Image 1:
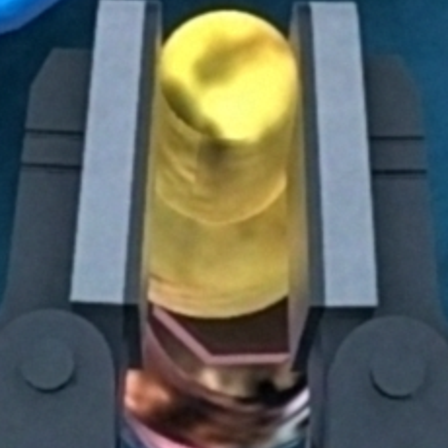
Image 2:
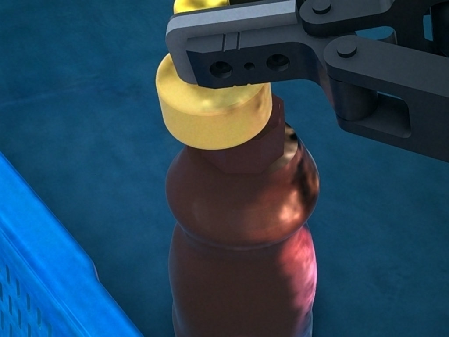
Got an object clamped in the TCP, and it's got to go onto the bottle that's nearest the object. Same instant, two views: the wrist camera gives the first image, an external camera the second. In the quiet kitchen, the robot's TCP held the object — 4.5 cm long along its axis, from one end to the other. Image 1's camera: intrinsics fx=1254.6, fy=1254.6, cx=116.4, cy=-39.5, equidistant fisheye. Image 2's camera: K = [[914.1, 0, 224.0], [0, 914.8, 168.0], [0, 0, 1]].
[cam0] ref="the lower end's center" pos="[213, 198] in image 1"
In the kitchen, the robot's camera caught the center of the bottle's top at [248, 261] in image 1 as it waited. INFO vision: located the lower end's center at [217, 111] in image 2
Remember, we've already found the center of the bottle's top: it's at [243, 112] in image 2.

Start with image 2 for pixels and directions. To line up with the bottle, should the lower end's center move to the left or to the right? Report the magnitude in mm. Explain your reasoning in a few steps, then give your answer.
Lower end at [217, 111], bottle at [243, 112]
Gap along the axis ≈ 5.7 mm
Pushed straight on, it lands at [218, 124]
Its miss has a component of 25.1 px to the left
Scale that way ≈ 3.03 px/mm
Offset = 25.1 / 3.03 = 8.3 mm
=> 8.3 mm right

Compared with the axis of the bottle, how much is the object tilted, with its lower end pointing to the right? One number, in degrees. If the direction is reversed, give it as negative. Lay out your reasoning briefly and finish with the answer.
Lower end at [217, 111]
30 mm back along its center line: [207, 41]
If it were straight, that would be at [216, 40]
The difference has a component of 9.1 px to the left
At about 3.34 px/mm, that's 9.1 / 3.34 = 2.7 mm
Its top leans asin(2.7 / 30) = 5° that way, so its lower end points to the right
=> 5

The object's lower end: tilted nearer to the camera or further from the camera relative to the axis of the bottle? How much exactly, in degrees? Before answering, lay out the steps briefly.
If it were straight, the object would be seen about 46° from end-on
It's seen about 45° from end-on
Its top leans 46 - 45 = 1° nearer to the camera, so its lower end points further from the camera
=> 1 deg further

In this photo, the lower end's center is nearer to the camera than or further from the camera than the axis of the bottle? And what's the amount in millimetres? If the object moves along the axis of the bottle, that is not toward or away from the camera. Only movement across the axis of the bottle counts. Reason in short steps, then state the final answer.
Lower end at [217, 111], bottle at [243, 112]
Gap along the axis ≈ 5.7 mm
Pushed straight on, it lands at [218, 124]
Its miss has a component of 11.1 px nearer to the camera
Scale that way ≈ 2.14 px/mm
Offset = 11.1 / 2.14 = 5.2 mm
=> 5.2 mm nearer
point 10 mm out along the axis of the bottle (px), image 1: [254, 249]
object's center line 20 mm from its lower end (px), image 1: [219, 151]
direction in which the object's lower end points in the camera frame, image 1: [0.03, 0.48, 0.88]
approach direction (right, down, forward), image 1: [0.02, 0.39, 0.92]
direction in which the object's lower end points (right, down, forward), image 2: [0.10, 0.65, 0.75]
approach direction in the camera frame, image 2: [0.01, 0.67, 0.74]
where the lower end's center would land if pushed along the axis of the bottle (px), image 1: [211, 207]
